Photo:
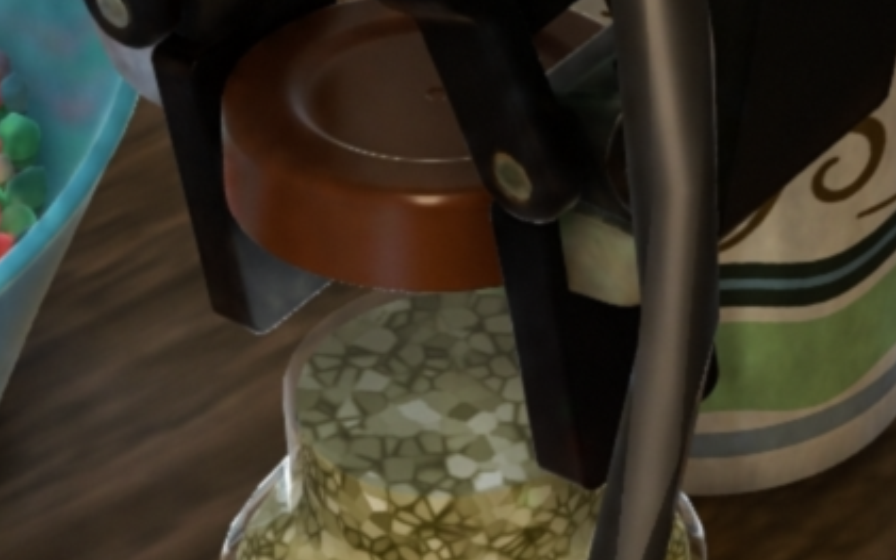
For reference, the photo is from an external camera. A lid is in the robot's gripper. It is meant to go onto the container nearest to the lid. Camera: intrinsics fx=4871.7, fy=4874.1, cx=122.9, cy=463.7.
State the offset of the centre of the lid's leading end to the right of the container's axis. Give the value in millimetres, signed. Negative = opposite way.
0.3

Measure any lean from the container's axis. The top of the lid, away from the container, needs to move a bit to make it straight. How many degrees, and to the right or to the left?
2° to the left

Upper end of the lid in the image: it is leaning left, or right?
right

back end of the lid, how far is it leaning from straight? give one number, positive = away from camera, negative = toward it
+8°

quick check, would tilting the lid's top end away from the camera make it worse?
yes

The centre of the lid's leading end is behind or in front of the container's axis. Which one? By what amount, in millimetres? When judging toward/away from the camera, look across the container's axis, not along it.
1.2 mm in front

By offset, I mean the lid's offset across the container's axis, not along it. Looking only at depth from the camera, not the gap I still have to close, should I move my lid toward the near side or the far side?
Toward the far side.
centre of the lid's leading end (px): [439, 182]
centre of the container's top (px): [451, 382]
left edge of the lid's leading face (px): [224, 192]
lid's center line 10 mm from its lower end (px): [437, 99]
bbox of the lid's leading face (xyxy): [226, 77, 655, 297]
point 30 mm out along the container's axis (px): [435, 169]

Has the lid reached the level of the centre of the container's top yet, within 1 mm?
no
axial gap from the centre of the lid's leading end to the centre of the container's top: 29.1 mm
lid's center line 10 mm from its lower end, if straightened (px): [434, 107]
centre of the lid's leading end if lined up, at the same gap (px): [436, 175]
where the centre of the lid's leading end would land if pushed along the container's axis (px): [454, 389]
